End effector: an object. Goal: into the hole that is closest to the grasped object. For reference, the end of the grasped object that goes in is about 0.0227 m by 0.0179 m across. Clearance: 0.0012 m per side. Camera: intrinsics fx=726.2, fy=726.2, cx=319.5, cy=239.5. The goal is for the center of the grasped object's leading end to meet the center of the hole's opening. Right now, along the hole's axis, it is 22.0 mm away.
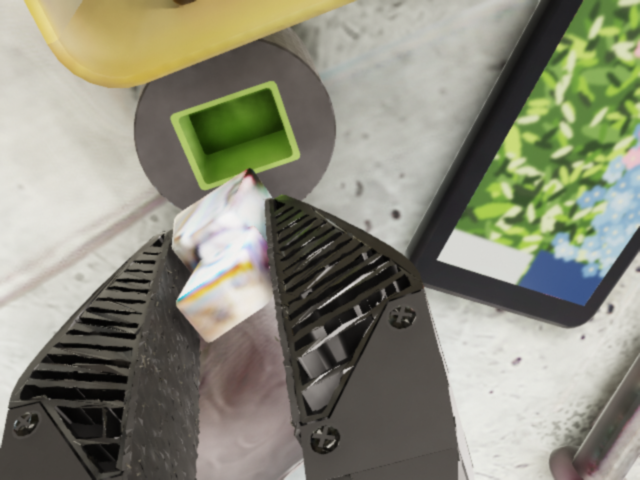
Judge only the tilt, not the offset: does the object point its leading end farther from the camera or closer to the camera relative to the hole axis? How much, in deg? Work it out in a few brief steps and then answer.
Leading end at (232, 219)
30 mm back along its center line: (240, 270)
If it were straight, that would be at (238, 287)
The difference has a component of 15.3 px closer to the camera
At about 4.04 px/mm, that's 15.3 / 4.04 = 3.8 mm
Its rear end leans asin(3.8 / 30) = 7° that way, so its leading end points farther from the camera
=> 7° farther
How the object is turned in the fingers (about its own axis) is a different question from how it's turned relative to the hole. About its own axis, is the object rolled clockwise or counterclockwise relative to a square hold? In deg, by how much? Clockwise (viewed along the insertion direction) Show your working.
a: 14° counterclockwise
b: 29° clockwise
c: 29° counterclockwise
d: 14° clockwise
Across its leading end, its midline runs from (195, 243) to (270, 194)
Square in the fingers, that would run from (190, 234) to (275, 203)
So it's rolled about 14° counterclockwise
=> a
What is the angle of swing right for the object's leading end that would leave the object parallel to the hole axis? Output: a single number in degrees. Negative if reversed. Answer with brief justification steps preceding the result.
Leading end at (232, 219)
30 mm back along its center line: (240, 270)
If it were straight, that would be at (238, 287)
The difference has a component of 3.5 px right
At about 4.85 px/mm, that's 3.5 / 4.85 = 0.7 mm
Its rear end leans asin(0.7 / 30) = 1° that way, so its leading end points left
=> 1
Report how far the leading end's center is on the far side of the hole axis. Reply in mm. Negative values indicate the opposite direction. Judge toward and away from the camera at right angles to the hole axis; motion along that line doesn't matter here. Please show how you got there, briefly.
Leading end at (232, 219), hole at (237, 137)
Gap along the axis ≈ 22.0 mm
Pushed straight in, it lands at (229, 180)
Its miss has a component of 42.3 px farther from the camera
Scale that way ≈ 3.47 px/mm
Offset = 42.3 / 3.47 = 12.2 mm
=> 12.2
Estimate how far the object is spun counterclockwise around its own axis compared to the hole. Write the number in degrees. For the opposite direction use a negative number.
14
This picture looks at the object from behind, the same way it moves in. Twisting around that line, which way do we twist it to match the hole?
Clockwise.
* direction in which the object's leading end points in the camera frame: [-0.16, -0.38, 0.91]
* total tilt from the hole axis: 7°
